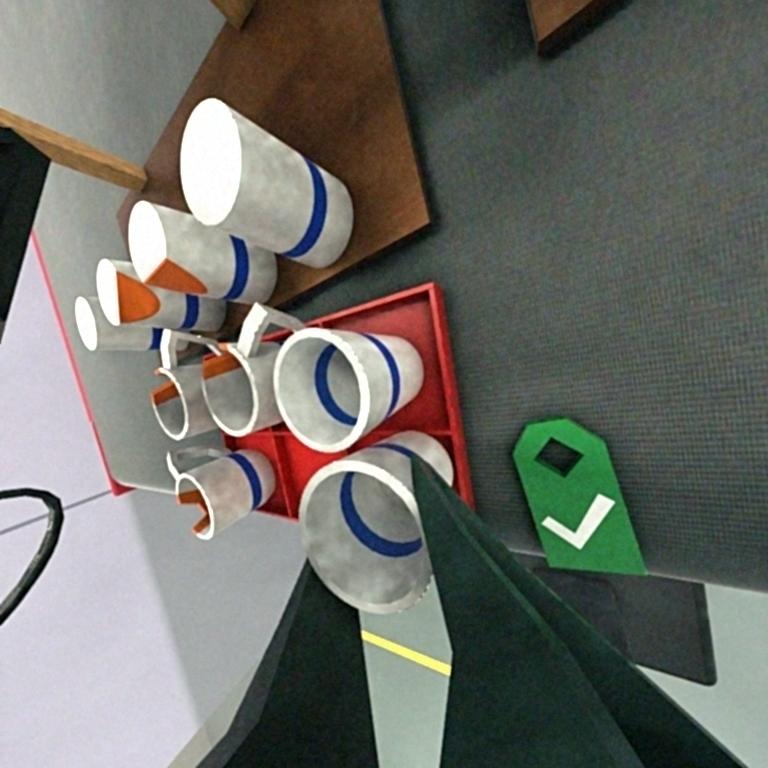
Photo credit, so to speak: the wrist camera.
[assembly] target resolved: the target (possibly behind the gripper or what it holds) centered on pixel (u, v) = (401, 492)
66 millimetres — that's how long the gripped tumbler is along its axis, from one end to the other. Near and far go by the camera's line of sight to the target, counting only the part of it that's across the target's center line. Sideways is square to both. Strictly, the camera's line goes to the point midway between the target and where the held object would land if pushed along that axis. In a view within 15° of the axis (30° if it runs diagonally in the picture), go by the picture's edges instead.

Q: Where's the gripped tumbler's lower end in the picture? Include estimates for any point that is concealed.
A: [413, 468]

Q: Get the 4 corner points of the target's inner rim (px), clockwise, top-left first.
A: [343, 434], [451, 434], [471, 561], [363, 535]

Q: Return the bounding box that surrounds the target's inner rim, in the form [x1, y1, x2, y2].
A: [343, 434, 471, 561]

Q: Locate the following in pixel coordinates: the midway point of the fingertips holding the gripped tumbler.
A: [376, 493]

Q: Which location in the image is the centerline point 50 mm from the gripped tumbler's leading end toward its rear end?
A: [378, 512]

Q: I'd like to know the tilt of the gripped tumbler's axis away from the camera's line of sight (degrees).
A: 26°

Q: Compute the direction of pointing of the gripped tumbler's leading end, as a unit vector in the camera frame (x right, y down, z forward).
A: [0.39, -0.04, 0.92]

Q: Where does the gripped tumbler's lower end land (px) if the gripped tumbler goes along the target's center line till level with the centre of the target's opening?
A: [417, 464]

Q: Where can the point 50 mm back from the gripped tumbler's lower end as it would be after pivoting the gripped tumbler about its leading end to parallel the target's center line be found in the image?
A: [366, 524]

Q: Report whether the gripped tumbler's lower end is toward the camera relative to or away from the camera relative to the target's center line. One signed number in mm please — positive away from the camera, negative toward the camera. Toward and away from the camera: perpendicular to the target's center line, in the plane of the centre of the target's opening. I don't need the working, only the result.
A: -23.9

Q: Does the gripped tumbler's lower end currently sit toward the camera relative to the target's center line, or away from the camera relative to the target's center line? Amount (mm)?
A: Toward, 23.9 mm

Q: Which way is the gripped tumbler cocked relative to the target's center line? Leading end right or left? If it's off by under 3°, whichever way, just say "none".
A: none

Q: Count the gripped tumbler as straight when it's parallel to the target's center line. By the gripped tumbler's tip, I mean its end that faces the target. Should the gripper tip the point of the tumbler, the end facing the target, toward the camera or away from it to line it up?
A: Toward the camera

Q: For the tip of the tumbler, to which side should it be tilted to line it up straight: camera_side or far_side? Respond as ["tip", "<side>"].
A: ["tip", "camera_side"]

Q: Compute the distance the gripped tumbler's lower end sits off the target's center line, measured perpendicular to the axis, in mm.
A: 24.1 mm
